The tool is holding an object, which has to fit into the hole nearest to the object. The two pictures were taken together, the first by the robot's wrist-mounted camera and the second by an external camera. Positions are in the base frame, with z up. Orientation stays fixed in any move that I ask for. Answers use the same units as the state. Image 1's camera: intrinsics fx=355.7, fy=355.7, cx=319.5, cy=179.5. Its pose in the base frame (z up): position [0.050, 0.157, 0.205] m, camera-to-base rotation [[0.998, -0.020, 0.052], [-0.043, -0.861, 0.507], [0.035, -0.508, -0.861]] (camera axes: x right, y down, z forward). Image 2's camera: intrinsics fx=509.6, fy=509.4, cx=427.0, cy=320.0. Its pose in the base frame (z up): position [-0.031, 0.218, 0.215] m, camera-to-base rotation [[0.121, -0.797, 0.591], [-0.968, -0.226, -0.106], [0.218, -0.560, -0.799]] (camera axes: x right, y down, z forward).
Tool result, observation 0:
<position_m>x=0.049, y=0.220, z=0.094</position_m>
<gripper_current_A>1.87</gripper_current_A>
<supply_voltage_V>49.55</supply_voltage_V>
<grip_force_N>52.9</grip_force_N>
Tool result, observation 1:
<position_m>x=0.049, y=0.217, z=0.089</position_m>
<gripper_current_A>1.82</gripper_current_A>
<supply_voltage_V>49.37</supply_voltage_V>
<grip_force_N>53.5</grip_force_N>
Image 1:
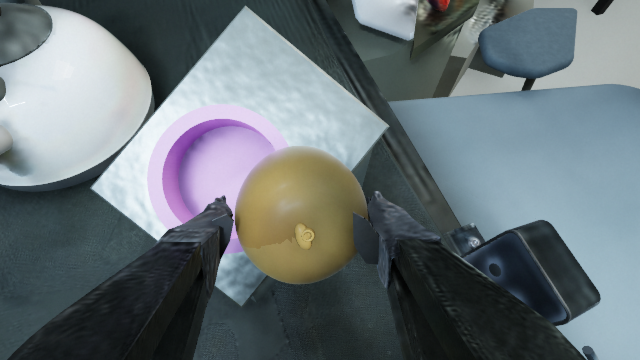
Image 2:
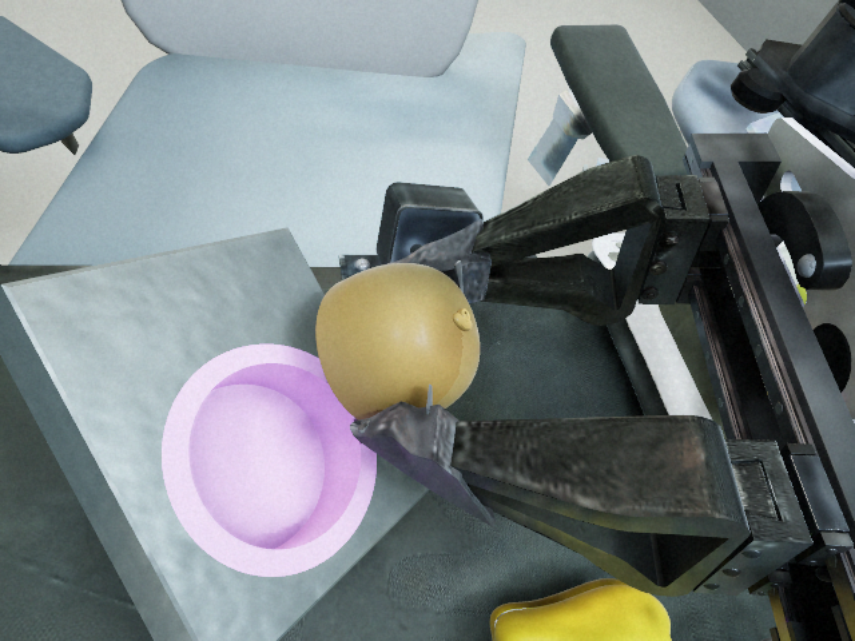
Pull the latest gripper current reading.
1.82 A
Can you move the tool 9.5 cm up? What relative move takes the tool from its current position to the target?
x=0.000, y=0.000, z=0.095
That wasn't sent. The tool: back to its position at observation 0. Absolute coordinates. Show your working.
Now at x=0.049, y=0.217, z=0.089
Move by x=0.000, y=0.003, z=0.005
x: 0.049 + 0.000 = 0.049
y: 0.217 + 0.003 = 0.220
z: 0.089 + 0.005 = 0.094
=> x=0.049, y=0.220, z=0.094
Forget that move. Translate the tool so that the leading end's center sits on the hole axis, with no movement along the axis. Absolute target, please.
x=0.017, y=0.227, z=0.095
